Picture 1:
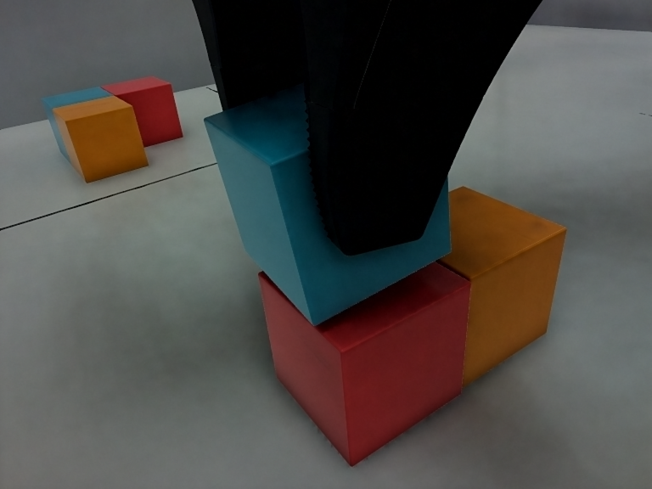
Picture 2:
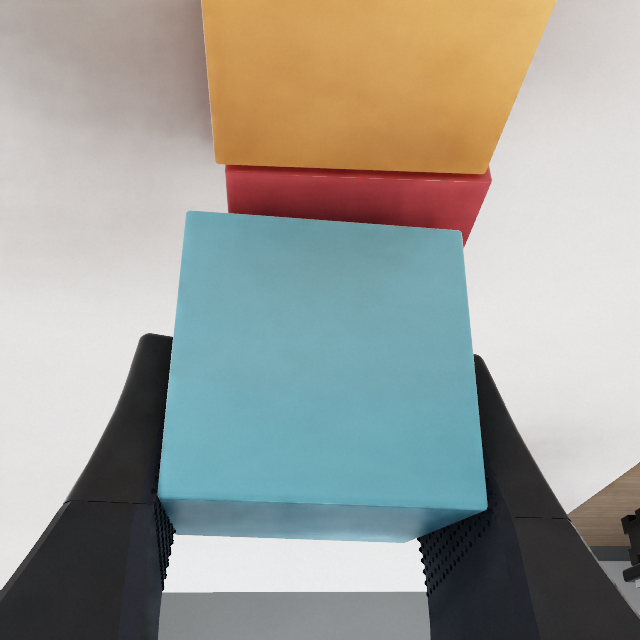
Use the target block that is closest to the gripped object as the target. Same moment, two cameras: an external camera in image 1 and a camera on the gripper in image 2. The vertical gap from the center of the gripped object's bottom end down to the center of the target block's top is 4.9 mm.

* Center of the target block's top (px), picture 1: [359, 276]
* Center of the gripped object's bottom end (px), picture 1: [341, 252]
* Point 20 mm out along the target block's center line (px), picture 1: [356, 208]
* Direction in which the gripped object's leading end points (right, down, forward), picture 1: [0.18, 0.82, 0.55]
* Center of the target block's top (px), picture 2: [347, 256]
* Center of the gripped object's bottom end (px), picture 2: [309, 281]
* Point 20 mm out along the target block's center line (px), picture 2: [351, 359]
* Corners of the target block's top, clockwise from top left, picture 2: [222, 170], [495, 180], [437, 318], [234, 314]
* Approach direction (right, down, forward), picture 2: [-0.01, -0.86, 0.51]
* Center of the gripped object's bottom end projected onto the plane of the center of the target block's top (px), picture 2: [309, 258]
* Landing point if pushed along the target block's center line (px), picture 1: [342, 267]
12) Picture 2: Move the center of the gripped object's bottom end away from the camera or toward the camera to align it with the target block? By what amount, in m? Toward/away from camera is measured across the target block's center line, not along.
0.000 m
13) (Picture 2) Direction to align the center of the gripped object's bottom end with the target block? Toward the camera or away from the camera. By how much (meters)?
0.000 m
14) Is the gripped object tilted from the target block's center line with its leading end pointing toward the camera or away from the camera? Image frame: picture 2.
Toward
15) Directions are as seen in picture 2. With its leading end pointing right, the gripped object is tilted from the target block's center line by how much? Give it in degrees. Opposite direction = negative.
1.2
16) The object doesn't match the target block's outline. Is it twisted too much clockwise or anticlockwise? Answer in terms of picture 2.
clockwise
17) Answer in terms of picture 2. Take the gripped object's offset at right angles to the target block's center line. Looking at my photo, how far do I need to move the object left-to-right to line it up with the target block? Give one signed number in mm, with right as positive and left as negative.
+7 mm
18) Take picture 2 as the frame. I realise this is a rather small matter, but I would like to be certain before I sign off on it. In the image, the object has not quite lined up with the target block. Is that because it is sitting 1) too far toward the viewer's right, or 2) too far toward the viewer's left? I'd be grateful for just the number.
2
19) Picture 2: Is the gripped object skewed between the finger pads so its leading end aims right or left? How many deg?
Left, 0.7 deg
